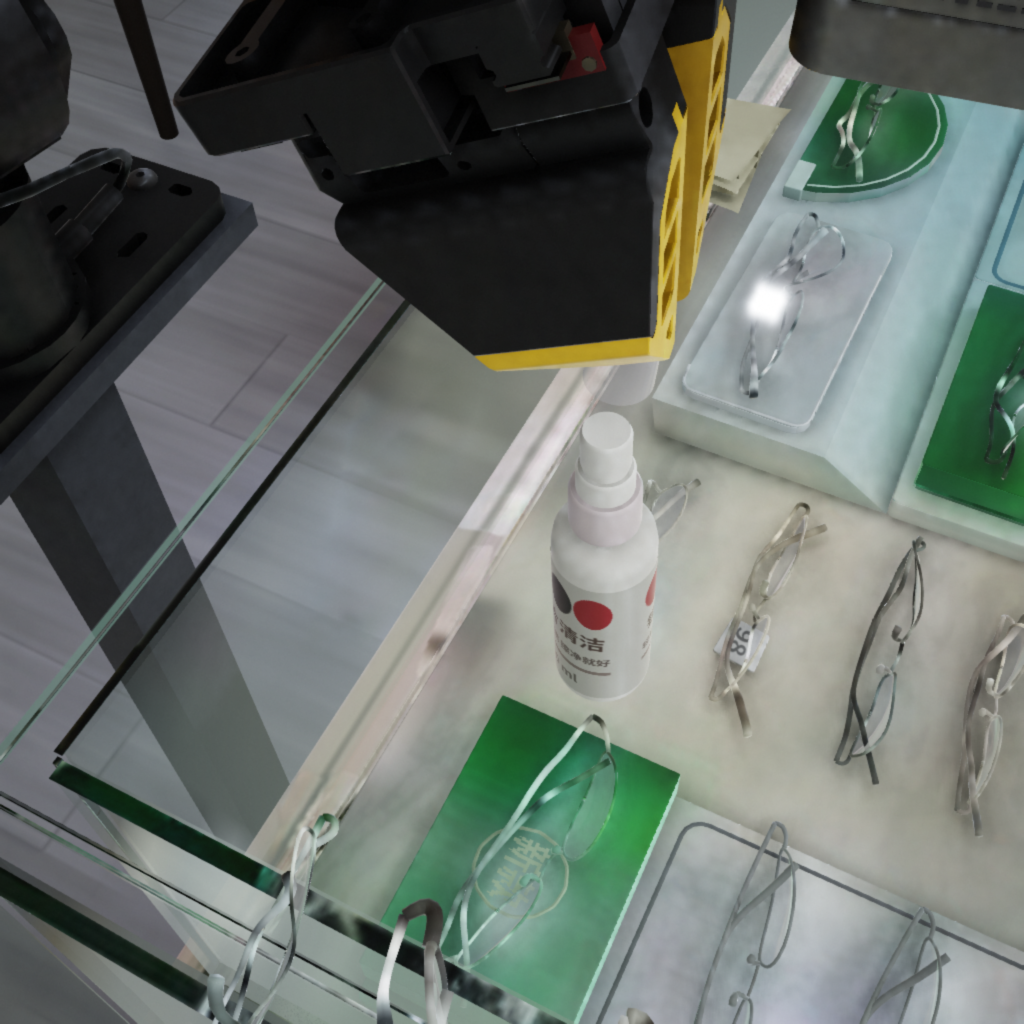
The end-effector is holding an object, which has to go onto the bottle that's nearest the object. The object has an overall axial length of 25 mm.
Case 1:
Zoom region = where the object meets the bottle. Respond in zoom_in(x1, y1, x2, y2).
zoom_in(530, 330, 670, 470)
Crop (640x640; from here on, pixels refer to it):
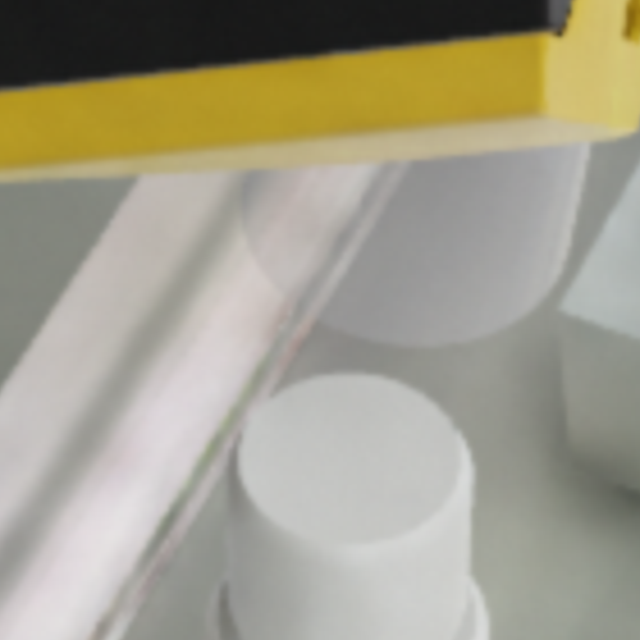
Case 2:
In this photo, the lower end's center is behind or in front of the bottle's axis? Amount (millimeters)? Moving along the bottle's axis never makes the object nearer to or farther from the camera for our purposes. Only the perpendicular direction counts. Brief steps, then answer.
Lower end at x=405, y=217, bottle at x=350, y=456
Gap along the axis ≈ 15.8 mm
Pushed straight on, it lands at x=396, y=425
Its miss has a component of 32.1 px away from the viewer
Scale that way ≈ 14.77 px/mm
Offset = 32.1 / 14.77 = 2.2 mm
=> 2.2 mm behind
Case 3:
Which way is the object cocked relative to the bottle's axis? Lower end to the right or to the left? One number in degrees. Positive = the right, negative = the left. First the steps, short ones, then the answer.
Lower end at x=405, y=217
10 mm back along its center line: x=431, y=82
If it were straight, that would be at x=411, y=76
The difference has a component of 20.1 px to the right
At about 20.86 px/mm, that's 20.1 / 20.86 = 1.0 mm
Its upper end leans asin(1.0 / 10) = 6° that way, so its lower end points to the left
=> -6
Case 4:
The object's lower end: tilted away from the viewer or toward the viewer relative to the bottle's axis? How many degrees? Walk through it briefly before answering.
If it were straight, the object would be seen about 43° from end-on
It's seen about 41° from end-on
Its upper end leans 43 - 41 = 2° toward the viewer, so its lower end points away from the viewer
=> 2° away
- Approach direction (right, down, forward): [0.04, 0.59, 0.80]
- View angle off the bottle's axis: 40°
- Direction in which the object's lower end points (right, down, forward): [-0.05, 0.56, 0.83]
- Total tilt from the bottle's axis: 6°
